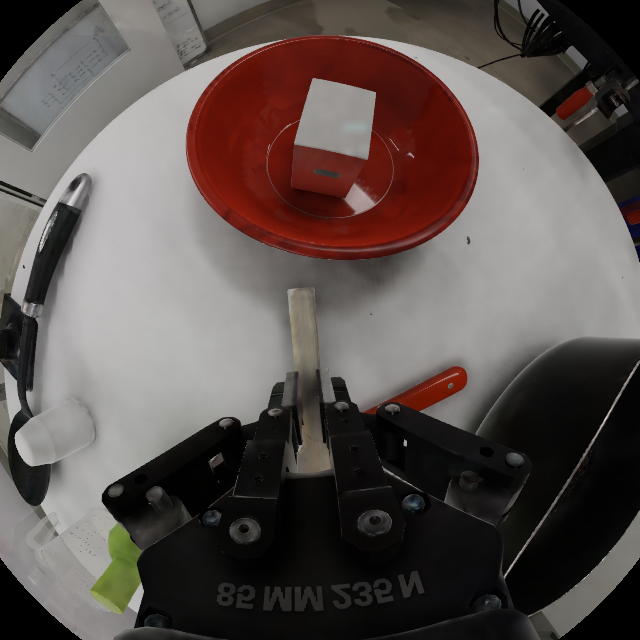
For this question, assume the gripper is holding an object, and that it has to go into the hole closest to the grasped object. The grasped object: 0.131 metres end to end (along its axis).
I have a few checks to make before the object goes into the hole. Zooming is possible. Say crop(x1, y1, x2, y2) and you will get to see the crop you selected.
crop(120, 100, 460, 440)
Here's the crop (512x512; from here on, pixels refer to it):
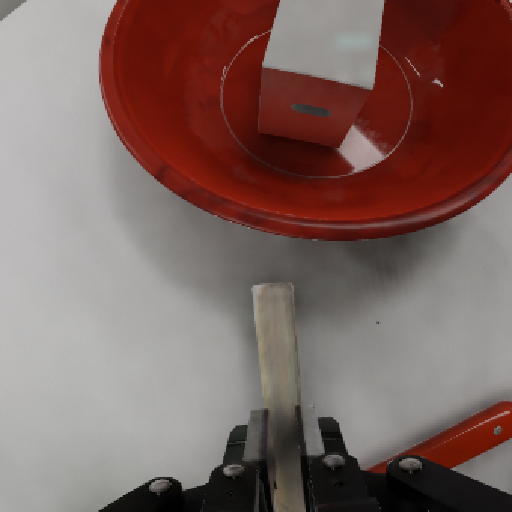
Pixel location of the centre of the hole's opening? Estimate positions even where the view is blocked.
(311, 110)
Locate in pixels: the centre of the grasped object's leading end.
(272, 283)
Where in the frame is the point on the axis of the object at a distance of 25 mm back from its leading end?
(278, 356)
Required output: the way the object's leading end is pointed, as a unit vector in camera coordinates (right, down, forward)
[-0.09, -1.00, -0.04]
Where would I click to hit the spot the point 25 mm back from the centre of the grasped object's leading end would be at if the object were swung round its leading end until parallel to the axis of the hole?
(260, 356)
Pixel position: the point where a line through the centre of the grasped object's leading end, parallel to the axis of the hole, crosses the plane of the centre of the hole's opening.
(303, 111)
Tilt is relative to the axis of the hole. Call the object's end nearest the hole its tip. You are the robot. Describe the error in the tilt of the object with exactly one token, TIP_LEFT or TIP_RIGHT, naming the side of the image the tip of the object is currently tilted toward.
TIP_LEFT
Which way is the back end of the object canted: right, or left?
It's canted right.
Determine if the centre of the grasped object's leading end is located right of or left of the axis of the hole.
Left
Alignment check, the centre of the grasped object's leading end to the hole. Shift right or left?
Right
